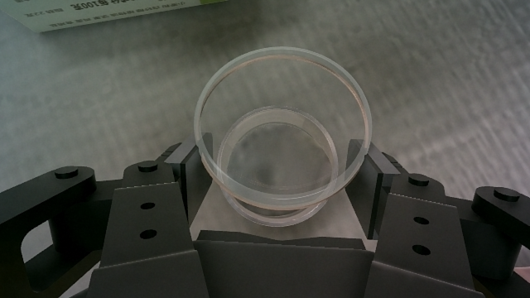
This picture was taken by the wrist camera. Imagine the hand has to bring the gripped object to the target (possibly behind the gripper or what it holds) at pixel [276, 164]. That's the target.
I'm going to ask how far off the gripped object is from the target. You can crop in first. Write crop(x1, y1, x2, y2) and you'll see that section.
crop(120, 0, 400, 280)
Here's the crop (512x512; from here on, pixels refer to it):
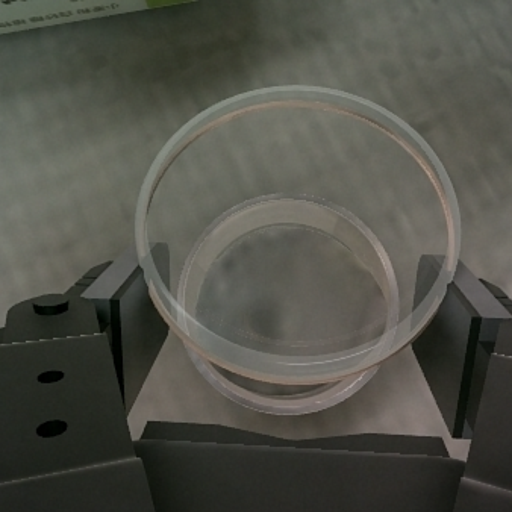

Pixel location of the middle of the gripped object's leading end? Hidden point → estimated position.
(295, 229)

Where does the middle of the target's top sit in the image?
(286, 300)

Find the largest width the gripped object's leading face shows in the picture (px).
317

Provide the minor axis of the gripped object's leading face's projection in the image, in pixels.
280

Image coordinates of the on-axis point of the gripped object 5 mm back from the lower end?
(296, 217)

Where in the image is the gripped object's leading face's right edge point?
(453, 229)

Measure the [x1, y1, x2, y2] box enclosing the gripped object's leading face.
[138, 103, 454, 385]

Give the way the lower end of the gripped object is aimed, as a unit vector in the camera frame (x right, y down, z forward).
[0.02, 0.40, 0.92]

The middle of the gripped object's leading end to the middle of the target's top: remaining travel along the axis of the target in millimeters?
Can't tell exactly from nearly end-on: roughly 33 to 49 mm. A side view would settle it.

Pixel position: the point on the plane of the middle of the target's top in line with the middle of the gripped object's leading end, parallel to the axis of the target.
(292, 259)

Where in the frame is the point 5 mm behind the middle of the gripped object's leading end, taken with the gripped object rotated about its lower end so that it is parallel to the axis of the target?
(296, 223)

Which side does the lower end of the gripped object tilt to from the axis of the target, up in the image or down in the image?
down

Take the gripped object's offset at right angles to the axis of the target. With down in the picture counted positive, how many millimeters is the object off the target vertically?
-11 mm

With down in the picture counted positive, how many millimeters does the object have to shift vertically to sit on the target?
11 mm
